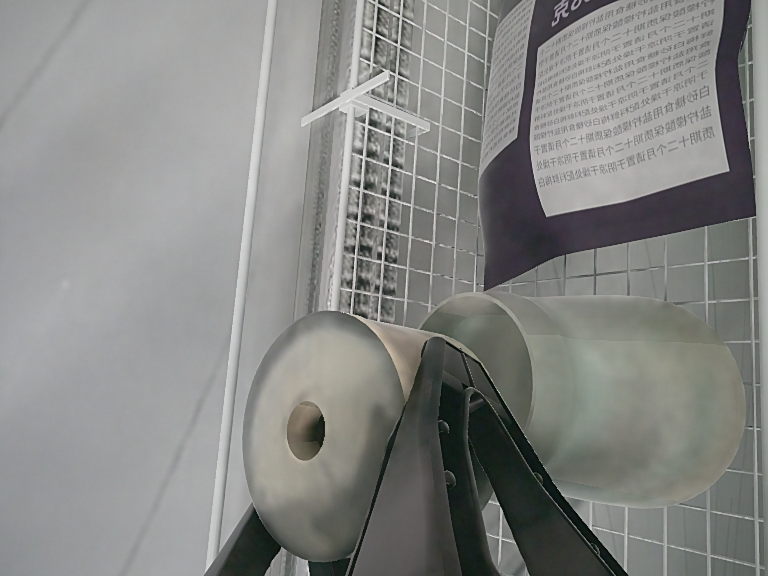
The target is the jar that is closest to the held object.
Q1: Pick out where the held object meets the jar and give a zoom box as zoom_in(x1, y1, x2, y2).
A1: zoom_in(120, 116, 580, 576)
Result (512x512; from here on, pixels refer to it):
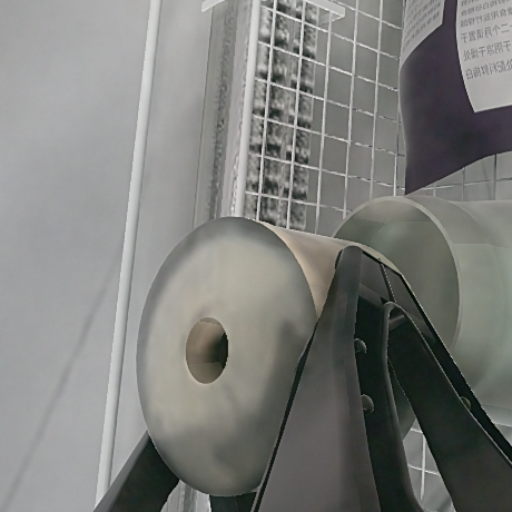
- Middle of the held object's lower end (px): (331, 352)
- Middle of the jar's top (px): (378, 298)
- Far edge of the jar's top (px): (312, 297)
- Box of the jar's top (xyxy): [313, 194, 461, 407]
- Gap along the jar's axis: 7 mm
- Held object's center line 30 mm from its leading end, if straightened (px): (215, 349)

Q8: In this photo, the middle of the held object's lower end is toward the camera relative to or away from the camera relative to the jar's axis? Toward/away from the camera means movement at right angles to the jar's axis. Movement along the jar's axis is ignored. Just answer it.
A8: Away

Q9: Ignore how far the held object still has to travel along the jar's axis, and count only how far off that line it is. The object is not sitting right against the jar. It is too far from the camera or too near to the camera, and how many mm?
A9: Too far from the camera, by 8 mm.

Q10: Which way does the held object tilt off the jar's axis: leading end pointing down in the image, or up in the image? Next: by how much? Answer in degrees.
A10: 0°

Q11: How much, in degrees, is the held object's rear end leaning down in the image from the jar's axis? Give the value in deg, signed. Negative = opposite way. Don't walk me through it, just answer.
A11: 0

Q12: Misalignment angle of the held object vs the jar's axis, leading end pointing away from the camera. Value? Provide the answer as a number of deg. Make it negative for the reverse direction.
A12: +10
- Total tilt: 10°
